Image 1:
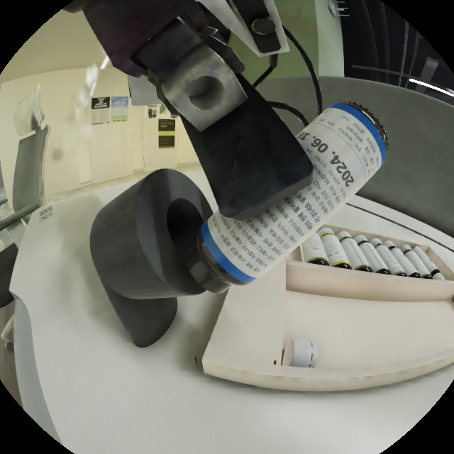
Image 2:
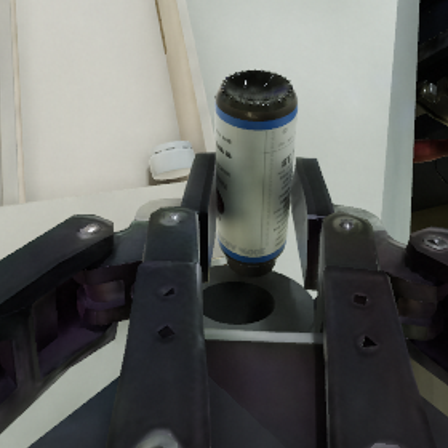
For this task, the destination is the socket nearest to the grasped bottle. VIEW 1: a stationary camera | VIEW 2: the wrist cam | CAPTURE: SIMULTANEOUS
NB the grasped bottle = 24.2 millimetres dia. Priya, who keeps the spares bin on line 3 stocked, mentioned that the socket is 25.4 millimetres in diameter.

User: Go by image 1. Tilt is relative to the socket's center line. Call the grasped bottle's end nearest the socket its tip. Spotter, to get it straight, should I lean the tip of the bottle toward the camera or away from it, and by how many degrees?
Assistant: Away from the camera, 2.8°

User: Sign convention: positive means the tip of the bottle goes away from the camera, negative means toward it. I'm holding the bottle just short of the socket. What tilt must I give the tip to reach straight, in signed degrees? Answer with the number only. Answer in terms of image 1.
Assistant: 2.8

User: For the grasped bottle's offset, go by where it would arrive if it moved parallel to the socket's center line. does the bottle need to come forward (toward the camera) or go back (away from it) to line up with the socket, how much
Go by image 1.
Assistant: back, 6.9 mm

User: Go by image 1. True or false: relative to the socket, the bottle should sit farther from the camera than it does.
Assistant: True

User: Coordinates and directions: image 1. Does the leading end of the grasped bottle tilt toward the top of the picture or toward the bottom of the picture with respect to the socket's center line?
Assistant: Down

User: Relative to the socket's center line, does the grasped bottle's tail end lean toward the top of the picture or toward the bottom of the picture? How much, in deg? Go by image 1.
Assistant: Up, 24.7 degrees

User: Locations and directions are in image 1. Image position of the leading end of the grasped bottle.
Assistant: (207, 270)

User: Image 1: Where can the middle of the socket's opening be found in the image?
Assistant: (189, 228)

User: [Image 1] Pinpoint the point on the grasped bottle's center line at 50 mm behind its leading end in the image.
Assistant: (323, 166)

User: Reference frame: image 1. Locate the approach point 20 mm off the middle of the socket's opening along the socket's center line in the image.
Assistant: (234, 212)

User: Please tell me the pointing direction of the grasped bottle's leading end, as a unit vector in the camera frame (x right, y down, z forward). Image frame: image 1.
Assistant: [-0.70, 0.65, 0.29]

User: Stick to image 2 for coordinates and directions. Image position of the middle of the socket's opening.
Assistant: (235, 301)

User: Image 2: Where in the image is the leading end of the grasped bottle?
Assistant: (251, 255)

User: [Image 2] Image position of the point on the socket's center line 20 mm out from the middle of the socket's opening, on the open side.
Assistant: (236, 241)

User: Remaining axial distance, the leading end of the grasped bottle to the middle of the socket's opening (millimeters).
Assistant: 7.3 mm

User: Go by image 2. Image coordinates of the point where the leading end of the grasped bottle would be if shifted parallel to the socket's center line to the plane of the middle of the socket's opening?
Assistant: (250, 275)

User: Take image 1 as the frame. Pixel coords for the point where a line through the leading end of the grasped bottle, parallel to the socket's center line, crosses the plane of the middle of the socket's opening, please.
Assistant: (190, 273)
